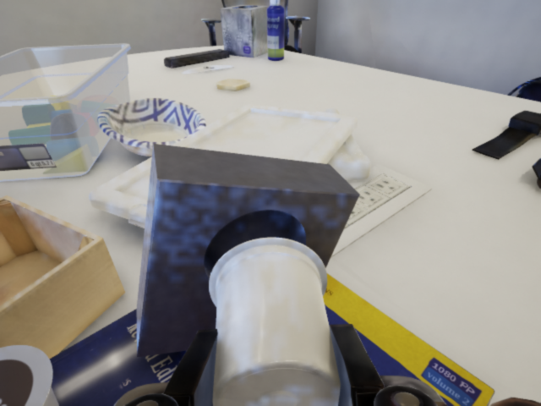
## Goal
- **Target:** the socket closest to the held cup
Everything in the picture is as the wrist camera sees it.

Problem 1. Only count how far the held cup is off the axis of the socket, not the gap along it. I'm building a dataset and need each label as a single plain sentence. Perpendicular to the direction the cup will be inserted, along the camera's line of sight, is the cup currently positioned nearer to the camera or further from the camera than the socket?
It is positioned nearer to the camera.
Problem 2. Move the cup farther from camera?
Yes
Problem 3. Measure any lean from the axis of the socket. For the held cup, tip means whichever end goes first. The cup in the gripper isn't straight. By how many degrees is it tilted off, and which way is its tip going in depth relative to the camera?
9°, tip away from the camera
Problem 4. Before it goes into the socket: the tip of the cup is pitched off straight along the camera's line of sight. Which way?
Away from the lens
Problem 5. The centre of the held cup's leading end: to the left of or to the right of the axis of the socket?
Left
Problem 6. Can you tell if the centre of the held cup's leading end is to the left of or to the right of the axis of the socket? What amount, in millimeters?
0.9 mm left
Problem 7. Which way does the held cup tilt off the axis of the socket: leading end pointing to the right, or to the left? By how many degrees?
13° right
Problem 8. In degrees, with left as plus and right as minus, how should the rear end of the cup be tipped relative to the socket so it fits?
-13°
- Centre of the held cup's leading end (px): x=268, y=285
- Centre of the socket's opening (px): x=257, y=254
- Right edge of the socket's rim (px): x=305, y=232
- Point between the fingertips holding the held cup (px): x=275, y=353
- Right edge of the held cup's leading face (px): x=326, y=269
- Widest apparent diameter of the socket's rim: 108 px
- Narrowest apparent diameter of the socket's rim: 75 px
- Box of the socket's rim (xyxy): [204, 210, 305, 292]
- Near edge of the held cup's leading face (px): x=251, y=239
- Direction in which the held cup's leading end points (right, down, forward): [-0.06, -0.51, 0.86]
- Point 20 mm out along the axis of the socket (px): x=271, y=286
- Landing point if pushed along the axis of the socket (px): x=253, y=249
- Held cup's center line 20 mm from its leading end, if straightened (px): x=286, y=326
